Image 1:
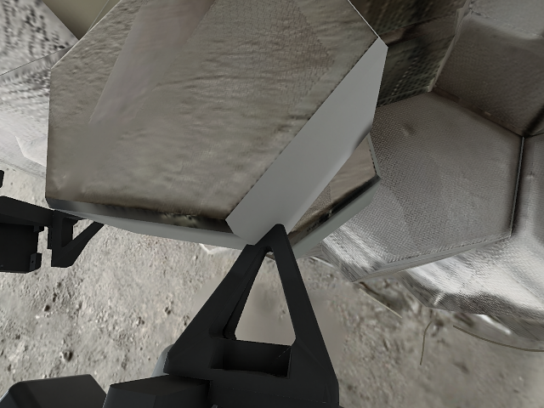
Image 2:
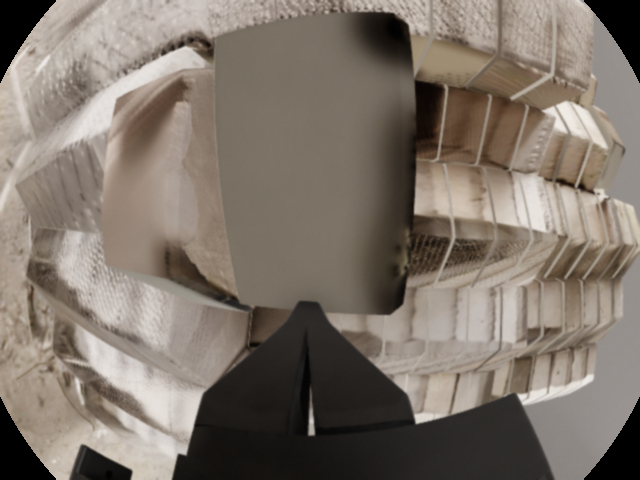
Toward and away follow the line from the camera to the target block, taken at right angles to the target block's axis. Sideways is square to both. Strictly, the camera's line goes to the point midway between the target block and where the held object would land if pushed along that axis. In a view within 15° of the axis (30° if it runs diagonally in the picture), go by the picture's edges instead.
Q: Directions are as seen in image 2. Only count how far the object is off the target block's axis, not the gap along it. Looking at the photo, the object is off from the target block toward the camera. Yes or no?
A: Yes
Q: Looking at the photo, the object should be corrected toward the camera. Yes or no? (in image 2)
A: No
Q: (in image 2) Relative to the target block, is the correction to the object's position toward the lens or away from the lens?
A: Away from the lens
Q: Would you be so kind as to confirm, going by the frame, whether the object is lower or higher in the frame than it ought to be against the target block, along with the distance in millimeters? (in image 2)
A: Higher, 18.2 mm
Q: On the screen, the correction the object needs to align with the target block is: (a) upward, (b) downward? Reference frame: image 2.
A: (b) downward
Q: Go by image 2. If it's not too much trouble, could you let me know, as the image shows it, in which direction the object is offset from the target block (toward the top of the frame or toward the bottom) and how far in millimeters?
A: Toward the top of the frame, 18.2 mm
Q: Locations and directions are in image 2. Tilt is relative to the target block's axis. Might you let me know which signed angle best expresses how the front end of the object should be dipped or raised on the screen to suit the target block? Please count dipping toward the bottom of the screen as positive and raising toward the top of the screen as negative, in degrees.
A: -1.7°
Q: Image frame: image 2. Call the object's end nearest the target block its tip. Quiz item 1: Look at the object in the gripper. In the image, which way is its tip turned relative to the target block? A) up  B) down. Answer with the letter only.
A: B
